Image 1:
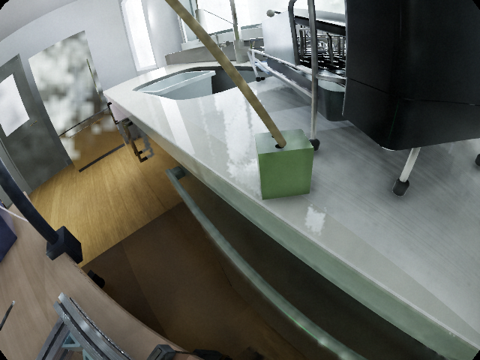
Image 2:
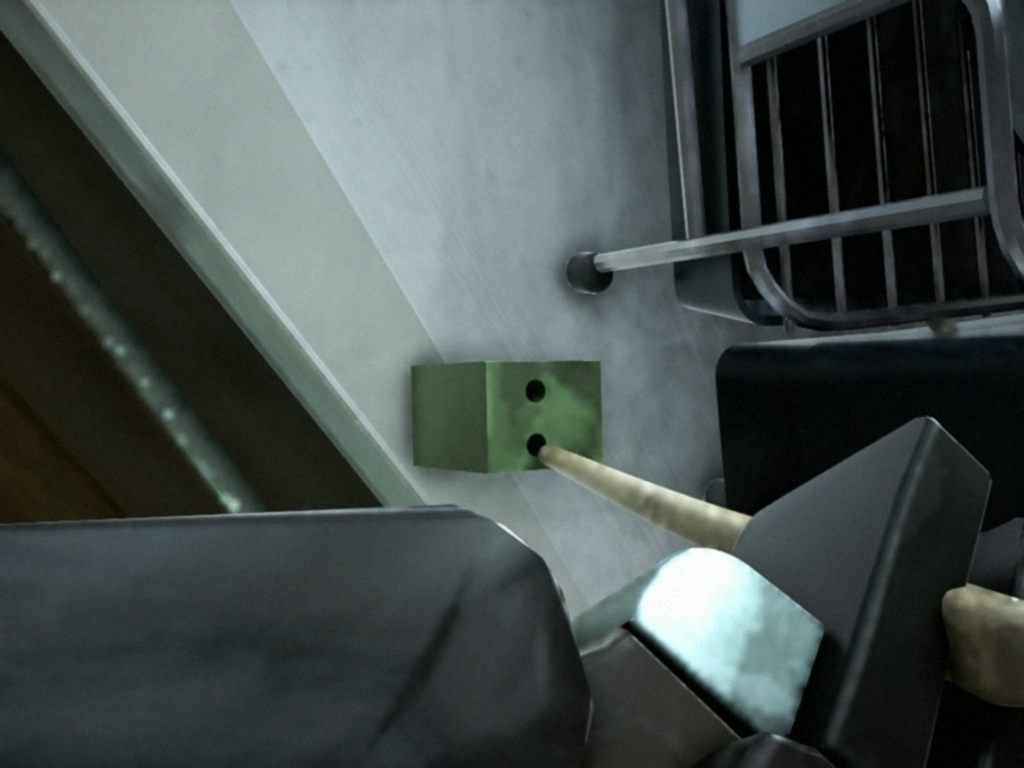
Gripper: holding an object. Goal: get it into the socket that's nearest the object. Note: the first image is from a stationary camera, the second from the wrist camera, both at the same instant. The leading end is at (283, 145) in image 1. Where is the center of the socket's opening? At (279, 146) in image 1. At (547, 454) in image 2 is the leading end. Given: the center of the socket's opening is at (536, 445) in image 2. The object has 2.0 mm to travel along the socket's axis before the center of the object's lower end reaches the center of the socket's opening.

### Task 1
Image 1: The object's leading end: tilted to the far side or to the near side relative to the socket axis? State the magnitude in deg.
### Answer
far side, 5°
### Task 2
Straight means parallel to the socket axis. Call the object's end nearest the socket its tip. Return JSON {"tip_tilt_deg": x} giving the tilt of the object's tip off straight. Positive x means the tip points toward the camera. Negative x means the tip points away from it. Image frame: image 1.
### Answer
{"tip_tilt_deg": -5}
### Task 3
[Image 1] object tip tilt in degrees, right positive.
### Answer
26
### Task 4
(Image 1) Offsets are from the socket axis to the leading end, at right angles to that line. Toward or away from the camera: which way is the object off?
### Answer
Toward the camera
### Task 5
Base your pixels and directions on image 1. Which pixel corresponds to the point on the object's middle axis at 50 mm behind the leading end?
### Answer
(242, 85)
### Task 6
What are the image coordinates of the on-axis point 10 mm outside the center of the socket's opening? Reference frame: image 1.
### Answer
(279, 133)
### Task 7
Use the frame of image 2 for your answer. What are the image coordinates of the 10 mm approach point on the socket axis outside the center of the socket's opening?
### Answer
(556, 446)
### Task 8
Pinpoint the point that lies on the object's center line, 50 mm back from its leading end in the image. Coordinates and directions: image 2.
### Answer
(574, 465)
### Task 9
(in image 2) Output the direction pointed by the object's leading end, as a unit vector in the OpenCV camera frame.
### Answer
[-0.09, 0.01, 1.00]
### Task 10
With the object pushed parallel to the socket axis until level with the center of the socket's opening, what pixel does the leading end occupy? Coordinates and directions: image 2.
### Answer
(543, 454)
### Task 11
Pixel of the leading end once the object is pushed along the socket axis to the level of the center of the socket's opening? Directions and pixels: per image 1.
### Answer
(283, 147)
